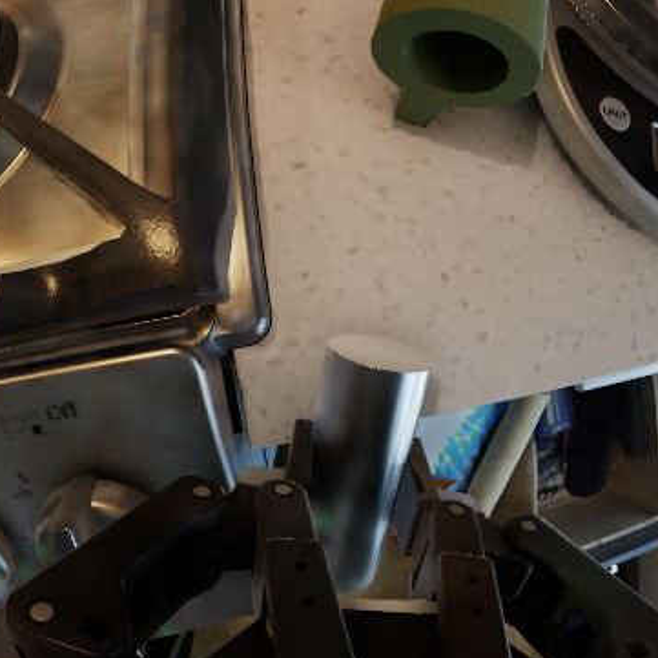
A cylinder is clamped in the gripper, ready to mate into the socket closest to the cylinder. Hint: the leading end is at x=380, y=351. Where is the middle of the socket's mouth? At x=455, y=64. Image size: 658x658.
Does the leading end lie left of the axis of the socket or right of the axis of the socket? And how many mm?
5.2 mm left

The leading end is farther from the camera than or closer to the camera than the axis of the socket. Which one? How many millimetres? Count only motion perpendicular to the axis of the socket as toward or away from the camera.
14.6 mm farther

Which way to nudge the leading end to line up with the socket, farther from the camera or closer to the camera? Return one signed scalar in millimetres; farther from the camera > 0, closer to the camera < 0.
-14.6

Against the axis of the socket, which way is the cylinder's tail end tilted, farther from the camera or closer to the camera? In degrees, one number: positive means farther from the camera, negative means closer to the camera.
18.6

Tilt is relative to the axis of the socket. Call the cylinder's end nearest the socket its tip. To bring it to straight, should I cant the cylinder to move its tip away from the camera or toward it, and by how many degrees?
Tip away from the camera, 18.6°

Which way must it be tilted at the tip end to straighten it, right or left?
left

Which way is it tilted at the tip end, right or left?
right

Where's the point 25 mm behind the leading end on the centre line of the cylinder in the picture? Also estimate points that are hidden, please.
x=363, y=429

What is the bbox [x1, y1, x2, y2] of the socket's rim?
[402, 30, 509, 93]

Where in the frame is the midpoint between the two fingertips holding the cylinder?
x=352, y=453

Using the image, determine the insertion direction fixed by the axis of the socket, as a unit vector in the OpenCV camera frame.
[0.19, -0.98, 0.06]

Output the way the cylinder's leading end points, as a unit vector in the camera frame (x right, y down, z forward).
[0.22, -0.94, -0.26]

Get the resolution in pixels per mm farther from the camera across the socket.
1.9

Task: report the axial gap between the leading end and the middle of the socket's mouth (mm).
88.3

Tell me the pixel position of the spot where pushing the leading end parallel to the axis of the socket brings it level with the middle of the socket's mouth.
x=434, y=85
